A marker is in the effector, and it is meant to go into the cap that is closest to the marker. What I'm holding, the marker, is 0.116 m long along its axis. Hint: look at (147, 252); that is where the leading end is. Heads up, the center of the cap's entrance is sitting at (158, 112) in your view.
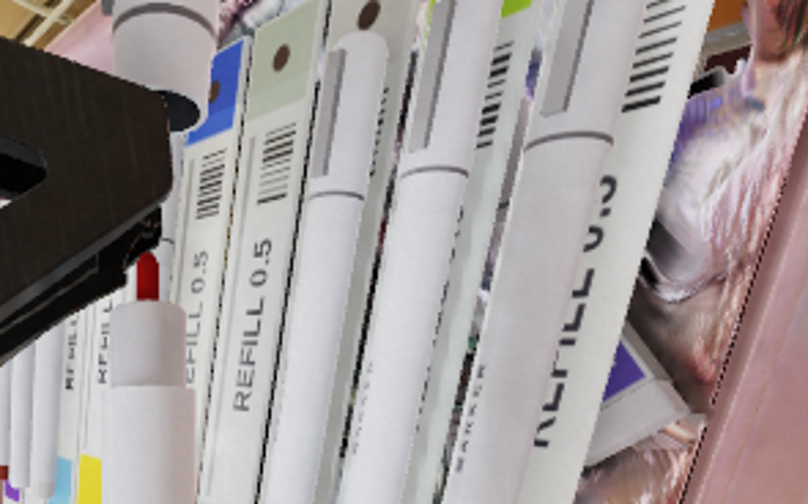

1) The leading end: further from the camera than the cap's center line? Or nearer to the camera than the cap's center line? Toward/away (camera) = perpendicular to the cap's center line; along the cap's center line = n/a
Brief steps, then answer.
Leading end at (147, 252), cap at (158, 112)
Gap along the axis ≈ 19.4 mm
Pushed straight in, it lands at (159, 88)
Its miss has a component of 24.6 px nearer to the camera
Scale that way ≈ 4.04 px/mm
Offset = 24.6 / 4.04 = 6.1 mm
Final answer: nearer
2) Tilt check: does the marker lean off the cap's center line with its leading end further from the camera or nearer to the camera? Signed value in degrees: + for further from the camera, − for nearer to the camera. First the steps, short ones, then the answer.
If it were straight, the marker would be seen about 75° from end-on
It's seen about 72° from end-on
Its rear end leans 75 - 72 = 3° nearer to the camera, so its leading end points further from the camera
Final answer: +3
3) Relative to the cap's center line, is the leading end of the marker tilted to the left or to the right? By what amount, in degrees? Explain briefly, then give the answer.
Leading end at (147, 252)
20 mm back along its center line: (148, 406)
If it were straight, that would be at (136, 406)
The difference has a component of 12.3 px to the right
At about 7.22 px/mm, that's 12.3 / 7.22 = 1.7 mm
Its rear end leans asin(1.7 / 20) = 5° that way, so its leading end points to the left
Final answer: 5° left
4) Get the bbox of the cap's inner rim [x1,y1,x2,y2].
[116, 89, 200, 133]
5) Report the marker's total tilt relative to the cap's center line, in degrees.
6
